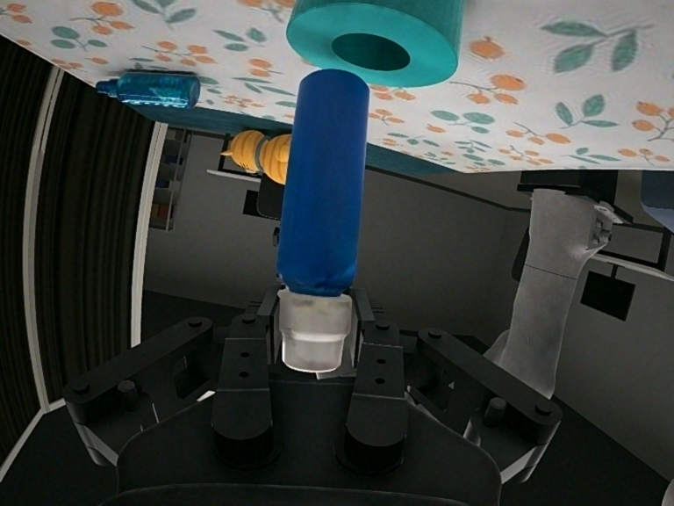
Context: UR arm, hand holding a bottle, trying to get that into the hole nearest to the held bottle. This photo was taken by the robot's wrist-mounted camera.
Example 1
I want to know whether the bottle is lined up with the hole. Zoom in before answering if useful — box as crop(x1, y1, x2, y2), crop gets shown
crop(130, 0, 550, 420)
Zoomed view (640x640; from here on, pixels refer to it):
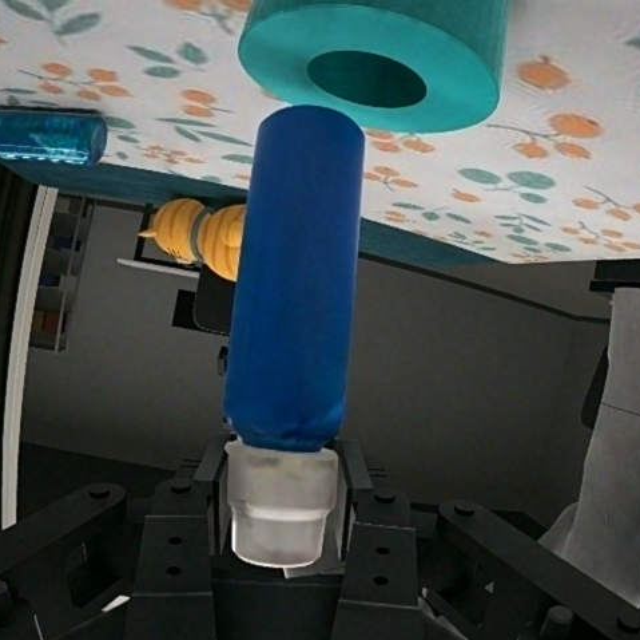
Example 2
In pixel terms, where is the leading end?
(312, 130)
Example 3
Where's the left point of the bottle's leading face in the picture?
(261, 125)
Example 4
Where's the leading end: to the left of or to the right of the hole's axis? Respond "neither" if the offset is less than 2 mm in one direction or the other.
Left
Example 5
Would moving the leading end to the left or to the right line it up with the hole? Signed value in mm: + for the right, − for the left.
+13.9
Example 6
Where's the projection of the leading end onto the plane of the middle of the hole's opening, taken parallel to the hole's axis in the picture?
(325, 73)
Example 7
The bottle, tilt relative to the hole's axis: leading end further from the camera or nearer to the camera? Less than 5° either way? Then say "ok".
Further
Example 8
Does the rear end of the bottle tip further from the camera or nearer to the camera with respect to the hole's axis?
Nearer
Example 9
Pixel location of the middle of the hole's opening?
(366, 81)
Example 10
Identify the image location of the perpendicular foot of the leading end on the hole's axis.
(354, 139)
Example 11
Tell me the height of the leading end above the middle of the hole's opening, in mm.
22.3 mm
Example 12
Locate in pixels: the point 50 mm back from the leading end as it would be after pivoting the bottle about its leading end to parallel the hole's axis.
(279, 276)
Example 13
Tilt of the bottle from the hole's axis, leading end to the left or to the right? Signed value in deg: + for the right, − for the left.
-6
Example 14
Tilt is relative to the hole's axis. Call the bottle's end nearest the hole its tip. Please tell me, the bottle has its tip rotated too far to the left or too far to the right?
Too far to the left.
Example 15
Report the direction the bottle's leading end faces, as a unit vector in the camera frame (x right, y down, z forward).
[0.09, -1.00, 0.03]
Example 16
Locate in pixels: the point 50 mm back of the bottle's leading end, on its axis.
(296, 274)
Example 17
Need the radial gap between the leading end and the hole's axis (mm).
13.9 mm
